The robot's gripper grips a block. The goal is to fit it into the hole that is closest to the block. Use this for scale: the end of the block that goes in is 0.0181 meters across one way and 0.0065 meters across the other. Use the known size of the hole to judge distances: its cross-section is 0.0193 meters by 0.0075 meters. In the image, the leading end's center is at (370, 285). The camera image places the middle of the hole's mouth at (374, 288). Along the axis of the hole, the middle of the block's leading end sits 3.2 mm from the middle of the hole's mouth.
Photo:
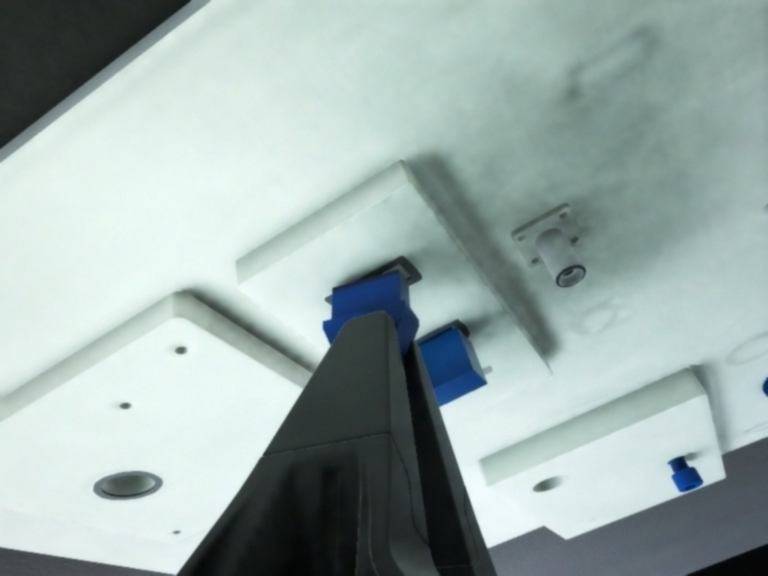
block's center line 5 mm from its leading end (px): (370, 302)
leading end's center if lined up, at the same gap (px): (377, 297)
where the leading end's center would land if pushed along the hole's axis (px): (367, 276)
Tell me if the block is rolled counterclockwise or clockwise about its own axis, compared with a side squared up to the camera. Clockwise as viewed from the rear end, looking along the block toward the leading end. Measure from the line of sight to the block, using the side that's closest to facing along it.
counterclockwise
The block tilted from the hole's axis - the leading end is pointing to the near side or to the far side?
near side
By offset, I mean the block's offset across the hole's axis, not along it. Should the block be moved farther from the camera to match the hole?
Yes
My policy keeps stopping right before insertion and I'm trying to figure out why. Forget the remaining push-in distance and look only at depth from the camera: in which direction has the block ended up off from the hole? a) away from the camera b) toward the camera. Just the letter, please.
b
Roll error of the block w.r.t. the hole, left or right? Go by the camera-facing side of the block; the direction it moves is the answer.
right
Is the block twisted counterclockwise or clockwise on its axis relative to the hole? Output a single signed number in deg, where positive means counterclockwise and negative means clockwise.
-5.6
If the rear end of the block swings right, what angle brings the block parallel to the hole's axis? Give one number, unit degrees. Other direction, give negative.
12.1
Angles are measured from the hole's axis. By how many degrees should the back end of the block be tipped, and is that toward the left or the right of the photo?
12.1°, toward the right.
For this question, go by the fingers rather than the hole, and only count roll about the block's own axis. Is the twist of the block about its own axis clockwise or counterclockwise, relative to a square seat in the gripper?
clockwise
